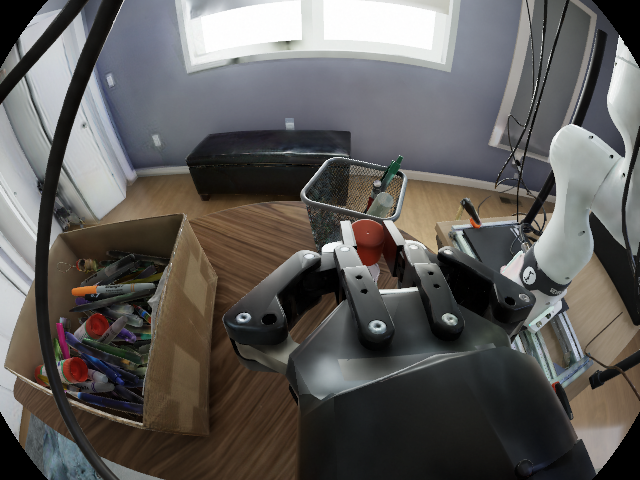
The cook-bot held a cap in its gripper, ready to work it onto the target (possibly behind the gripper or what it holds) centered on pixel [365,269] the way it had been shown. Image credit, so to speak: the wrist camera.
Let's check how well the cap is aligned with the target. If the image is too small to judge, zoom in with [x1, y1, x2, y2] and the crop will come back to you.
[310, 210, 410, 310]
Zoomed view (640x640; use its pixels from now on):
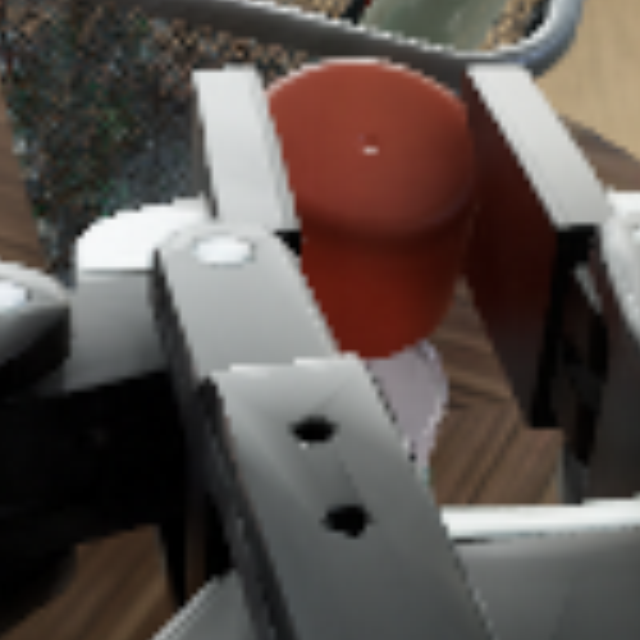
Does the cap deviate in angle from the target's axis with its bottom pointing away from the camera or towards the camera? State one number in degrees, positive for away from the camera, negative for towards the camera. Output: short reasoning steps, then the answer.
If it were straight, the cap would be seen about 41° from end-on
It's seen about 38° from end-on
Its upper end leans 41 - 38 = 3° towards the camera, so its bottom points away from the camera
So: 3
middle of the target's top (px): [354, 380]
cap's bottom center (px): [342, 267]
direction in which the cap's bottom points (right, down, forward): [0.01, 0.64, 0.77]
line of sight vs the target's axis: 37°
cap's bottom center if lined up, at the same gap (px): [378, 275]
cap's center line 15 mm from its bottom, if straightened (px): [360, 176]
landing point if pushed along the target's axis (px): [321, 372]
